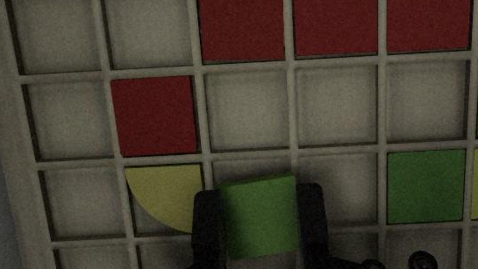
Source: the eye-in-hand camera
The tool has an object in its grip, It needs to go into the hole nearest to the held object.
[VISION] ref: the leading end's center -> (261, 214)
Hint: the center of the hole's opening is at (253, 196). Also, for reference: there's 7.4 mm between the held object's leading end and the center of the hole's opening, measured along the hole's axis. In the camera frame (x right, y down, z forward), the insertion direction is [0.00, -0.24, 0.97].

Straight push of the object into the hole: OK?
No. Roll the object 7° clockwise, as seen from its back end. Shift the object 3.1 mm to the left and 2.9 mm nearer to the camera. Then guide it straight in.

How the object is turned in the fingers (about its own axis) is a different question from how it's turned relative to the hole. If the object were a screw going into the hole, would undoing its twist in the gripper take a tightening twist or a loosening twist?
It would take a tightening twist of 6 degrees.

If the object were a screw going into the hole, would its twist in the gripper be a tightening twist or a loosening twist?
It would be a loosening twist of 6 degrees.

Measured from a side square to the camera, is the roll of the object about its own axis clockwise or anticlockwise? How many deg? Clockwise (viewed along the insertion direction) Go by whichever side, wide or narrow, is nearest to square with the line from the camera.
11° anticlockwise
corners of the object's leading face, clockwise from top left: (214, 184), (294, 171), (306, 242), (230, 255)
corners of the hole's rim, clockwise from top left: (210, 161), (290, 157), (294, 229), (217, 233)
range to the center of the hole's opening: 15.9 cm
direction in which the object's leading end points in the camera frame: [-0.01, -0.24, 0.97]
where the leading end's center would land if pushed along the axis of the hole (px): (261, 204)
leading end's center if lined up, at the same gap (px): (252, 205)
